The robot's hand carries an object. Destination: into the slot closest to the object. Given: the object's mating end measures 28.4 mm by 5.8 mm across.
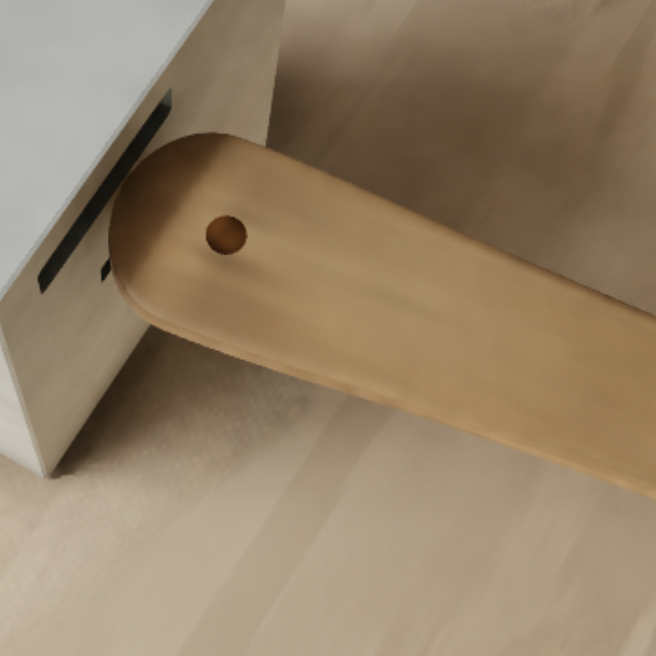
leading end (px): (118, 199)

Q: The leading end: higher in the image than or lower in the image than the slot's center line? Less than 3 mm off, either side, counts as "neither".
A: neither
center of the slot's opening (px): (107, 189)
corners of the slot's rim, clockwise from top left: (171, 84), (171, 111), (41, 296), (36, 275)

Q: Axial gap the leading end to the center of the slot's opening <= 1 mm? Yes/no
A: yes
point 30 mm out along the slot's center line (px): (300, 302)
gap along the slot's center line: 0.8 mm
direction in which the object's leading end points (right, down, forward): [-0.92, -0.37, -0.07]
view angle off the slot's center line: 78°

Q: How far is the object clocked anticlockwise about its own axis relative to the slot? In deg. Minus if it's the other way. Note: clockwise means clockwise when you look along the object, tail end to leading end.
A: 1

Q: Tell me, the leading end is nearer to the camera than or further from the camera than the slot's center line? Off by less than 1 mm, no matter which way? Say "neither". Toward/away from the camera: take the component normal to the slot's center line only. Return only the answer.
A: further

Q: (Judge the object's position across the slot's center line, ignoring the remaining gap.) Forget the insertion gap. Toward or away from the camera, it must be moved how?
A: Toward the camera
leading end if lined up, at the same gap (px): (112, 192)
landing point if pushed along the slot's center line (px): (113, 196)

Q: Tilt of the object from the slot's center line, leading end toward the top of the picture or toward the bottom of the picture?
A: down

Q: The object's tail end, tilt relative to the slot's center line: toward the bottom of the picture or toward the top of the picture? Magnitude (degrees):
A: 9° up

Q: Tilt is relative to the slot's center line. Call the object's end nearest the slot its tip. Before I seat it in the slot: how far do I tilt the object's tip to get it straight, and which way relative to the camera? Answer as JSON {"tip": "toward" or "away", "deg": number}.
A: {"tip": "away", "deg": 5}

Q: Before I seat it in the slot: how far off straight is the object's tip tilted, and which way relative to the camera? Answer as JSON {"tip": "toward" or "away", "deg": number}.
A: {"tip": "toward", "deg": 5}
